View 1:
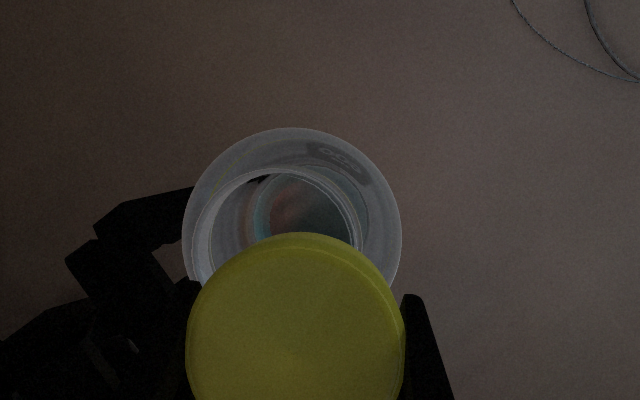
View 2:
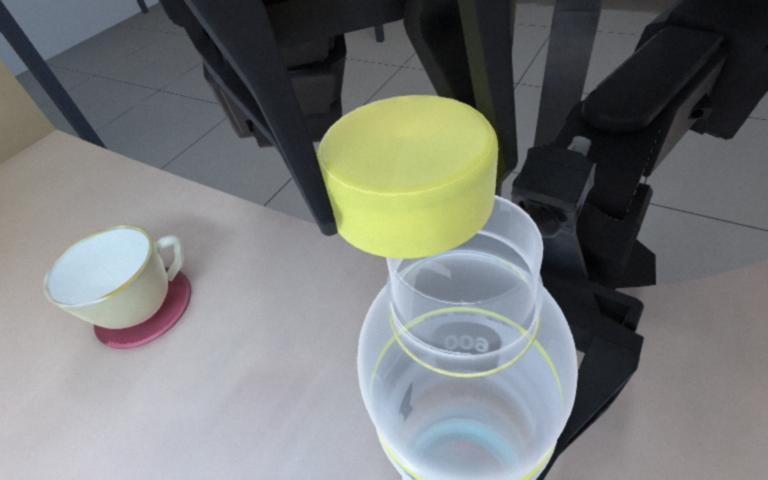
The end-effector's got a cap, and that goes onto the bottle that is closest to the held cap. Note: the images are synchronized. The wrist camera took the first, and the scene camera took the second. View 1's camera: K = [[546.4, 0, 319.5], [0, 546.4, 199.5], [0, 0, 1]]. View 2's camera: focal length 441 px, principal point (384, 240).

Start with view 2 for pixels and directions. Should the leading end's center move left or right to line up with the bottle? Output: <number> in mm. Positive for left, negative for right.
-12.0

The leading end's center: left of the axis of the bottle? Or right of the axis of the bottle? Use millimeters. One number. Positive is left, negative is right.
12.0

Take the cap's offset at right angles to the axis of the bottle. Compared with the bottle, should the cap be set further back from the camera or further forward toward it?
Further forward

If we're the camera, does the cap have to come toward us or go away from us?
toward us

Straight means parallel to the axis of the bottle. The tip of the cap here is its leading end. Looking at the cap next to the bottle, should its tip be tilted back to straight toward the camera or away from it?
Its tip should be tilted back away from the camera.

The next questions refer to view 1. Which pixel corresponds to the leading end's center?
(301, 328)

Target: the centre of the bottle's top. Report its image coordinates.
(274, 251)

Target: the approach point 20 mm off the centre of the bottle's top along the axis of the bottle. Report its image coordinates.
(261, 260)

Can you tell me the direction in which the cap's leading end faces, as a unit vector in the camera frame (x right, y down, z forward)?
[0.04, -0.02, 1.00]

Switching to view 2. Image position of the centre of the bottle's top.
(462, 242)

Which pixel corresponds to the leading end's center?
(410, 198)

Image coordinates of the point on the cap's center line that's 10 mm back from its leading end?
(407, 166)

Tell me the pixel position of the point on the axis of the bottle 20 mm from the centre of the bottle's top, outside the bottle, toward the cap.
(462, 177)

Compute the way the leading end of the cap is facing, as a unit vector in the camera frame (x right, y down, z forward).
[0.12, 0.69, 0.71]

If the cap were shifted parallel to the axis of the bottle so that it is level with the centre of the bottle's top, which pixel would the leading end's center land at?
(411, 208)

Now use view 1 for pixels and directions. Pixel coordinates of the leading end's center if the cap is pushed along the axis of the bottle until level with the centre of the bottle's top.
(302, 324)

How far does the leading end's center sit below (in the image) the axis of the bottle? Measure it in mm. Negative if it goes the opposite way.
16.2

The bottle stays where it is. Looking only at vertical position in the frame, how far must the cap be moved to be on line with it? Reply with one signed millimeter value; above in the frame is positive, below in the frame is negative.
+16.2 mm
